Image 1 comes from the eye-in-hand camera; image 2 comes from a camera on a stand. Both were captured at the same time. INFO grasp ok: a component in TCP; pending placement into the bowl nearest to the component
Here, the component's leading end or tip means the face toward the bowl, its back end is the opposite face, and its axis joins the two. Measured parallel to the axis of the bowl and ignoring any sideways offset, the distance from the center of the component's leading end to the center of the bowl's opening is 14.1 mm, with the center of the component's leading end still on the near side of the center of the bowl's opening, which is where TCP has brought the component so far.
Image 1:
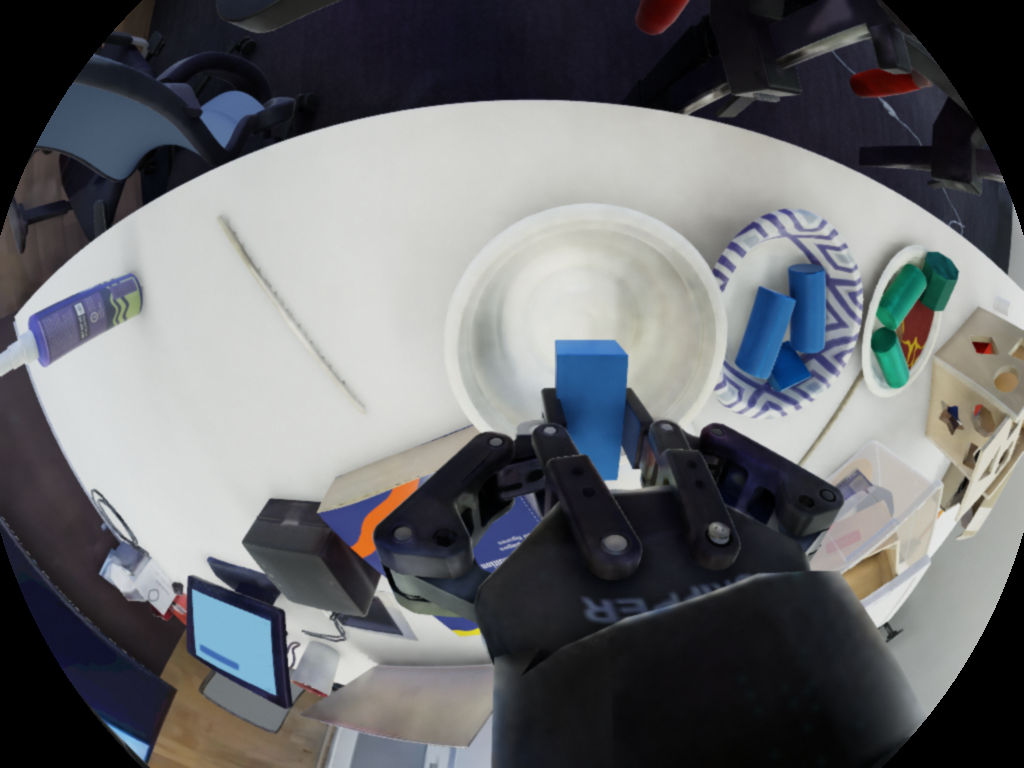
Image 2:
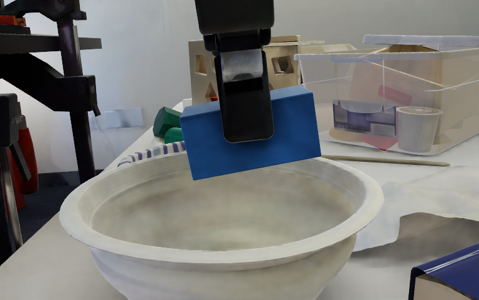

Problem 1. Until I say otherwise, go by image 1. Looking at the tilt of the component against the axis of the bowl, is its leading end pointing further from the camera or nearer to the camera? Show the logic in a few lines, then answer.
Leading end at [583, 398]
20 mm back along its center line: [588, 413]
If it were straight, that would be at [588, 419]
The difference has a component of 5.3 px nearer to the camera
At about 1.85 px/mm, that's 5.3 / 1.85 = 2.9 mm
Its back end leans asin(2.9 / 20) = 8° that way, so its leading end points further from the camera
So: Further

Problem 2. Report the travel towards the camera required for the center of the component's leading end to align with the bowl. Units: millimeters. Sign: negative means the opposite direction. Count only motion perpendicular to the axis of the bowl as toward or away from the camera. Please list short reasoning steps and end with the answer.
Image 1: leading end at [583, 398], bowl at [591, 357]
Image 2: leading end at [254, 159], bowl at [223, 185]
Let g be the gap along the axis, d the offset away from image 1's camera, and s the offset to the right in image 1
s ≈ -9.5 mm
In image 1 it looks 18.1 mm out along the axis: 0.41 g + 0.91 d + 0.06 s = 18.1
In image 2 it looks 11.7 mm out along the axis: 0.95 g + 0.09 d + 0.31 s = 11.7
Solving: g = 14.1 mm, d = 14.2 mm
So: +14.2
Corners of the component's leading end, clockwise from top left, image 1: [554, 339], [615, 339], [608, 450], [554, 450]
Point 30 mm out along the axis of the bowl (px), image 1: [600, 383]
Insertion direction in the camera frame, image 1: [0.06, -0.45, 0.89]
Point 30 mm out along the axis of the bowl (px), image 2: [220, 127]
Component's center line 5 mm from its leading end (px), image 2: [253, 150]
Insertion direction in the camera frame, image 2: [0.04, 0.97, 0.24]
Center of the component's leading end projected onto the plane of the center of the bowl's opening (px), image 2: [255, 187]
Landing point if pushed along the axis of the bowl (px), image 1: [580, 385]
